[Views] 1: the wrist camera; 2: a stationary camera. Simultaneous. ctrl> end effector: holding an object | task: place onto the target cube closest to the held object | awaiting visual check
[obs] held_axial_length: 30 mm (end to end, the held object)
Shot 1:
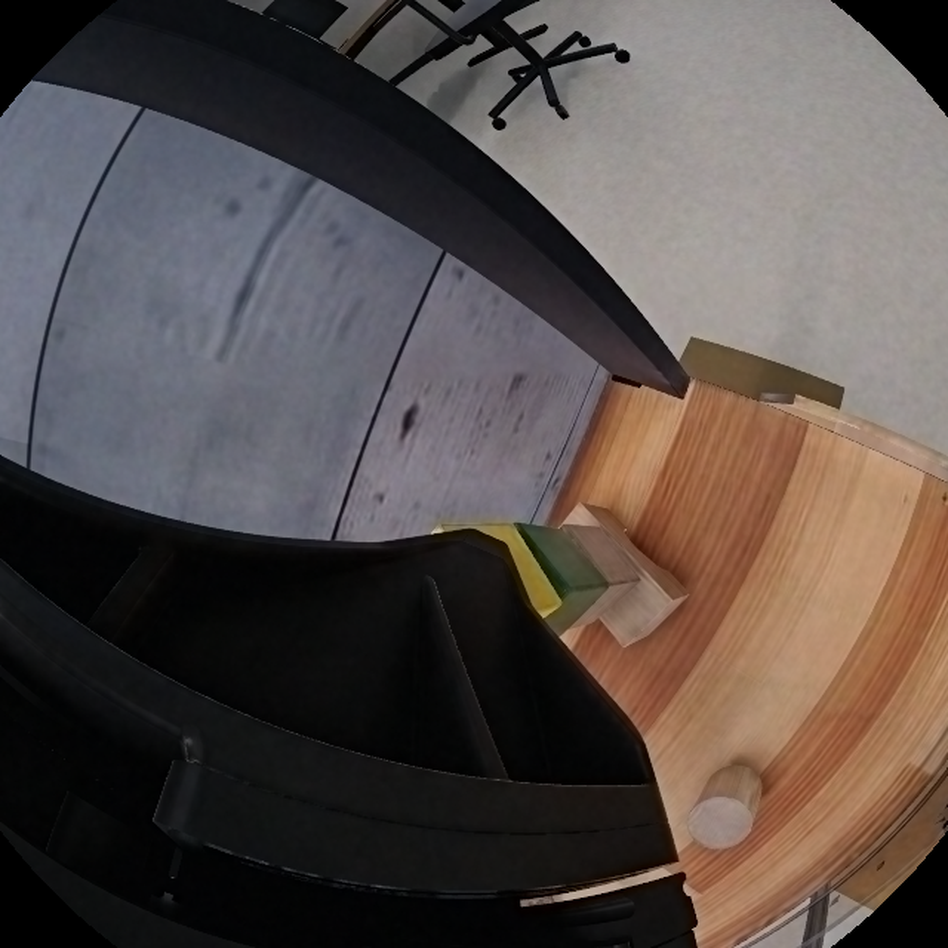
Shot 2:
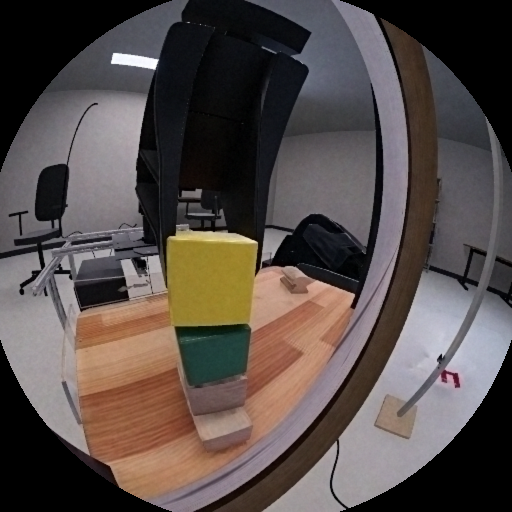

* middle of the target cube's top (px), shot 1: (512, 585)
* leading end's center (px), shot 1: (506, 587)
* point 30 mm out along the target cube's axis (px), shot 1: (439, 588)
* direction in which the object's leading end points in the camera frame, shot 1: [0.68, 0.09, 0.73]
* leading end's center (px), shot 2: (207, 307)
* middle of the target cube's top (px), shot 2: (206, 314)
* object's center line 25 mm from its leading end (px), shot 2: (208, 247)
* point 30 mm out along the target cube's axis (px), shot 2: (206, 242)
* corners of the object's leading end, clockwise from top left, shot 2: (175, 293), (232, 293), (250, 324), (170, 327)
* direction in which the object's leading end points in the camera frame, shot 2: [-0.10, 0.98, 0.19]
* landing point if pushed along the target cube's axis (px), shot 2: (207, 313)
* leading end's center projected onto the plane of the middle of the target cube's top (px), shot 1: (512, 587)

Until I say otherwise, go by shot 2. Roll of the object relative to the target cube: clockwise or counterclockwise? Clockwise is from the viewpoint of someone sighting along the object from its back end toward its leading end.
clockwise

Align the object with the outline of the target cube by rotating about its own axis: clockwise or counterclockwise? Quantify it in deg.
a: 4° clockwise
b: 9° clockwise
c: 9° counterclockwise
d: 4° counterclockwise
c

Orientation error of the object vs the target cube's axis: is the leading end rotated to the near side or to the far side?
near side
